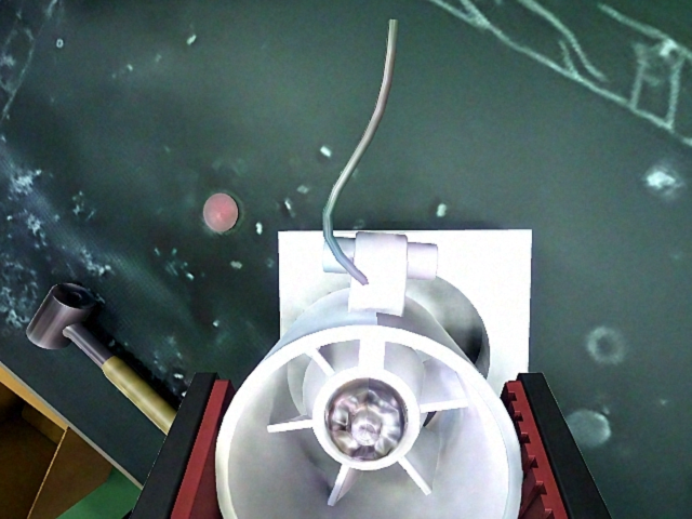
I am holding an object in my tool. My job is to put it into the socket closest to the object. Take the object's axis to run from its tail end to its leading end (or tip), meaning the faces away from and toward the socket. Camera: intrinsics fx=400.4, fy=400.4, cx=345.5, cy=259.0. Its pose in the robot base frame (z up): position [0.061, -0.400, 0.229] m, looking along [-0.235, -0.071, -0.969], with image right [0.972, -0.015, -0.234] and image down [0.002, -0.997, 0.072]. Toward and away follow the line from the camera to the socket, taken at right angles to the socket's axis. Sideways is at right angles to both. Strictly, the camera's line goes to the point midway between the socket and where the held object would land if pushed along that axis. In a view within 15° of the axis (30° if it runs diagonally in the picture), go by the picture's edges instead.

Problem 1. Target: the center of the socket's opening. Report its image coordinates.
x=402, y=351

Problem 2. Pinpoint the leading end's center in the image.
x=366, y=372

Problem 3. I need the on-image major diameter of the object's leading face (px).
175

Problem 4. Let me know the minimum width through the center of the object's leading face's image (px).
169

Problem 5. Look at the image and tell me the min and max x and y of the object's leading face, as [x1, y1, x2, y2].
[280, 286, 454, 456]

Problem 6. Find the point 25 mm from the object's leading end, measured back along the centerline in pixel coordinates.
x=366, y=406

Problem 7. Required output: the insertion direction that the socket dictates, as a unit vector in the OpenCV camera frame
[0.23, -0.07, 0.97]

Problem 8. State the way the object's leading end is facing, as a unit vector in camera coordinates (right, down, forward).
[0.05, -0.07, 1.00]

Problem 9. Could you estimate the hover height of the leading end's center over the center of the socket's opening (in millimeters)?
13

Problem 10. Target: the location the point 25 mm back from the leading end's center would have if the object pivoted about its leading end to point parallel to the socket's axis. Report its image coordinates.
x=348, y=405

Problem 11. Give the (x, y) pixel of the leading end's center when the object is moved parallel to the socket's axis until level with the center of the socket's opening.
x=372, y=360

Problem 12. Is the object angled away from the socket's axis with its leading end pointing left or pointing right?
left

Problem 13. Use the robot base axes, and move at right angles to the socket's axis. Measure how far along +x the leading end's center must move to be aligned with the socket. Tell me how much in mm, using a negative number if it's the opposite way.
+10

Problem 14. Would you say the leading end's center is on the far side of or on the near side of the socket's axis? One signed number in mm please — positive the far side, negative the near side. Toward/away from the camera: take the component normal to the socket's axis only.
+7

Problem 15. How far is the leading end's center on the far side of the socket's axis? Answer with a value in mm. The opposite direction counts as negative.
+7

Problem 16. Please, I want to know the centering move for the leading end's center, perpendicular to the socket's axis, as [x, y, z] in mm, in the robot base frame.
[10.3, 3.8, 0.0]

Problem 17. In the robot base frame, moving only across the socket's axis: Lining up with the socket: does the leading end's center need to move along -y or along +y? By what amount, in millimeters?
4 mm +y

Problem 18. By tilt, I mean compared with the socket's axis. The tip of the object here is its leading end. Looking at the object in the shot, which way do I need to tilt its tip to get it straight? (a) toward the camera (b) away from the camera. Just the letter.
a

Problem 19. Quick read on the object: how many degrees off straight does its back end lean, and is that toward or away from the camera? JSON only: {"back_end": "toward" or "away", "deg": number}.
{"back_end": "toward", "deg": 4}

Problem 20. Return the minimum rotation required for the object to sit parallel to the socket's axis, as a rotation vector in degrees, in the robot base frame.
[0, -11, 0]

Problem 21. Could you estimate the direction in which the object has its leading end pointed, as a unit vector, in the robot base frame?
[-0.18, 0.00, -0.98]
